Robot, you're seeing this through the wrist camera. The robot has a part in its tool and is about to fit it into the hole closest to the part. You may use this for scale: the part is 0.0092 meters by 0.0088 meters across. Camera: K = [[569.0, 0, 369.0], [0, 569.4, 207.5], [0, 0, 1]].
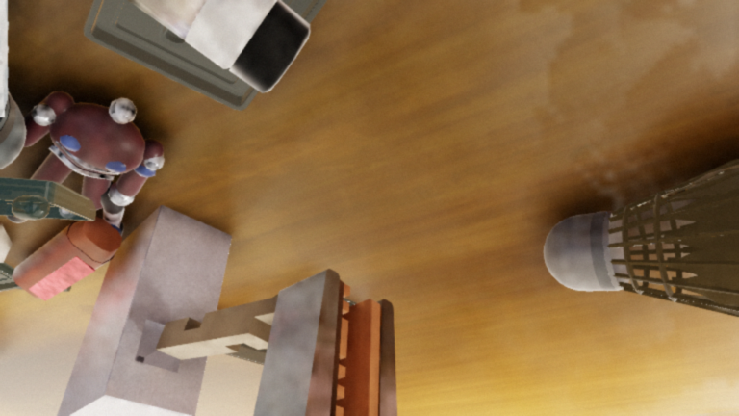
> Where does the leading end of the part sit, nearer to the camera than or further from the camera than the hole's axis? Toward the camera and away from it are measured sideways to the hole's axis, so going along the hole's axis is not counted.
Further
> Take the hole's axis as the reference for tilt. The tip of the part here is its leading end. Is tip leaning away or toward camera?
away
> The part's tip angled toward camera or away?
away
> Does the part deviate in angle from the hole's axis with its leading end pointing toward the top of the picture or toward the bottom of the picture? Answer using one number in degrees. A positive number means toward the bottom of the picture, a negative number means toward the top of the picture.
-10
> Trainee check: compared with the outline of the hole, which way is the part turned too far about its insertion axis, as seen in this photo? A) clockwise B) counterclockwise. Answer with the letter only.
A
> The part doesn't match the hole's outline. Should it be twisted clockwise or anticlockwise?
anticlockwise
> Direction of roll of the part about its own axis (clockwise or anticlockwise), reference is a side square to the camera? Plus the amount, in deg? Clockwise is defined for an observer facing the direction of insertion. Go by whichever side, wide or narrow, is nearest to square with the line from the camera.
31° clockwise
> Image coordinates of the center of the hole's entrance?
(161, 345)
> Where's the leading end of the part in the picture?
(173, 341)
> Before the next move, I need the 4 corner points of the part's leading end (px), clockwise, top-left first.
(166, 322), (190, 333), (180, 359), (155, 349)
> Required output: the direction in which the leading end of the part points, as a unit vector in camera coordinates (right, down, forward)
[-0.71, 0.24, 0.66]
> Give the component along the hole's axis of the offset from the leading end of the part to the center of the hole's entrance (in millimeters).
2.1
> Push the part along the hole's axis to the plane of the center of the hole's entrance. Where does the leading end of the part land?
(170, 342)
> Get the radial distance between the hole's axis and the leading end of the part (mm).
3.0
